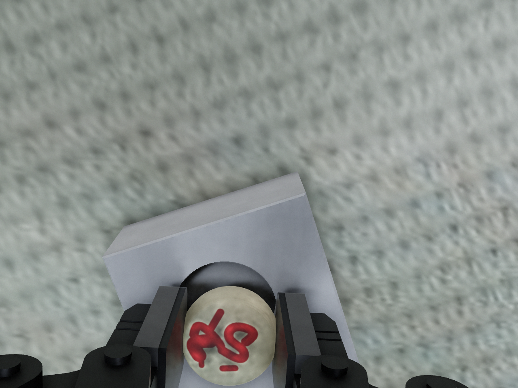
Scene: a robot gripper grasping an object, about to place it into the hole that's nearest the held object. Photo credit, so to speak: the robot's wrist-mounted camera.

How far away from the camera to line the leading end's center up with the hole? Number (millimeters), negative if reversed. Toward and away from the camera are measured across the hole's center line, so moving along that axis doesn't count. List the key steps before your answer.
Leading end at (230, 326), hole at (225, 310)
Gap along the axis ≈ 0.2 mm
Pushed straight in, it lands at (230, 325)
Its miss has a component of 15.1 px away from the camera
Scale that way ≈ 3.49 px/mm
Offset = 15.1 / 3.49 = 4.3 mm
Final answer: -4.3
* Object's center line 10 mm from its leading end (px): (229, 343)
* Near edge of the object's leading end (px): (234, 284)
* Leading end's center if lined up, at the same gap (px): (225, 310)
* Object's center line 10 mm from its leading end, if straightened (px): (229, 343)
